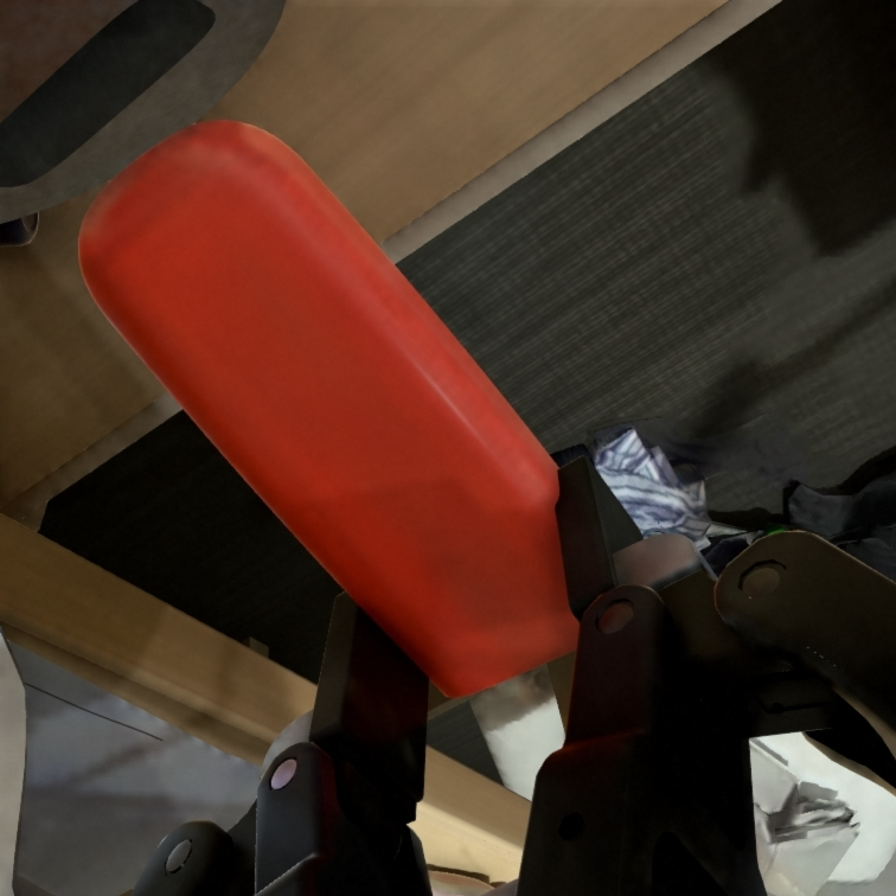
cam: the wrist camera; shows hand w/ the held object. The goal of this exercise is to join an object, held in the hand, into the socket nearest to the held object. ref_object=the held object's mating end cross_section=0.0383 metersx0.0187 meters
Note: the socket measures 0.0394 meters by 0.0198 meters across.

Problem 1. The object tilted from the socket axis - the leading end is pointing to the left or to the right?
Left

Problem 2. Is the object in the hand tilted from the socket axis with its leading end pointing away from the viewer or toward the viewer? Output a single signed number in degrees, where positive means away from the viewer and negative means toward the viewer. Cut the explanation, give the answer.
-16.2

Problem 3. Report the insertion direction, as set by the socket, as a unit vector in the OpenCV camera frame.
[-0.55, -0.82, -0.15]

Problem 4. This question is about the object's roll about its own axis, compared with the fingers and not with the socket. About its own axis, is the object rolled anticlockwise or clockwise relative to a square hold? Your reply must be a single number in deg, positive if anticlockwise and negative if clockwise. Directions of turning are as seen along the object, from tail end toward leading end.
2.5

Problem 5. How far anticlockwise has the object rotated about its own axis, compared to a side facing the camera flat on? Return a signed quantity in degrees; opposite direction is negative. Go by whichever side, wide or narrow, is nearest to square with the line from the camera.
25.0

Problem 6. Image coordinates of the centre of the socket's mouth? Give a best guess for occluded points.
[85, 98]

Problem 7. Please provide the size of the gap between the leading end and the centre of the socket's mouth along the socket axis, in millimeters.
7.7 mm

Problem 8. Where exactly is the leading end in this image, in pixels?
[136, 160]

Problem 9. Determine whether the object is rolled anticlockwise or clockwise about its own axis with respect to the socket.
Anticlockwise

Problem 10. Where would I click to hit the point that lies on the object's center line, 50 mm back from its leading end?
[358, 420]

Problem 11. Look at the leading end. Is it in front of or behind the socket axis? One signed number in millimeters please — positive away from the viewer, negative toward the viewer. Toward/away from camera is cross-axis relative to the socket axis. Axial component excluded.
6.0

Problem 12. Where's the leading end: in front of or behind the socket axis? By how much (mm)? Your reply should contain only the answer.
Behind, 6.0 mm

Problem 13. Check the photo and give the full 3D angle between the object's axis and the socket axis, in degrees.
17.5°

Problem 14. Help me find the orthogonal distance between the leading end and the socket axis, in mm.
6.1 mm
